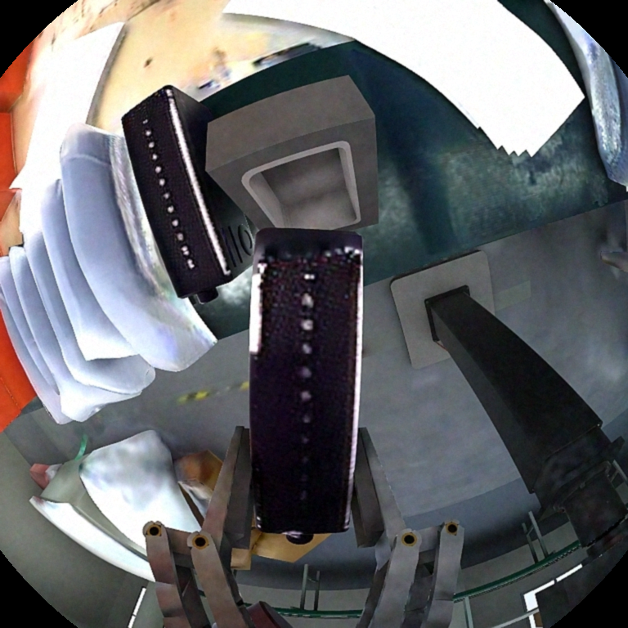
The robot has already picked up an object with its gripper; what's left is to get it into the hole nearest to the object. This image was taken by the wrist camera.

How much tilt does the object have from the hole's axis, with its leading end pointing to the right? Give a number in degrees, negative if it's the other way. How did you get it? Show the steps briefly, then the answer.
Leading end at [305, 250]
50 mm back along its center line: [303, 341]
If it were straight, that would be at [324, 338]
The difference has a component of 22.8 px to the left
At about 1.91 px/mm, that's 22.8 / 1.91 = 11.9 mm
Its back end leans asin(11.9 / 50) = 14° that way, so its leading end points to the right
Final answer: 14

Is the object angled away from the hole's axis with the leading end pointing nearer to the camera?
yes

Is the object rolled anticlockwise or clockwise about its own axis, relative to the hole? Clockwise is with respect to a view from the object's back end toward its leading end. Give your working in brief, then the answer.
Across its leading end, its midline runs from [263, 249] to [347, 252]
Matched to the hole, that would run from [266, 252] to [348, 249]
So it's rolled about 16° clockwise
Final answer: clockwise

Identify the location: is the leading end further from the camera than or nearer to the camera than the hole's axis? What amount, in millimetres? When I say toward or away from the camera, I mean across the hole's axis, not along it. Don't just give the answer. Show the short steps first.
Leading end at [305, 250], hole at [310, 201]
Gap along the axis ≈ 26.4 mm
Pushed straight in, it lands at [297, 212]
Its miss has a component of 7.8 px further from the camera
Scale that way ≈ 0.96 px/mm
Offset = 7.8 / 0.96 = 8.1 mm
Final answer: further, 8.1 mm

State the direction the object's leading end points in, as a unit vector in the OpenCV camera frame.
[0.03, -1.00, 0.06]

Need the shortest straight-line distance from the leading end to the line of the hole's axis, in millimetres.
12.2 mm

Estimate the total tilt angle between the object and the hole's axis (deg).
16°
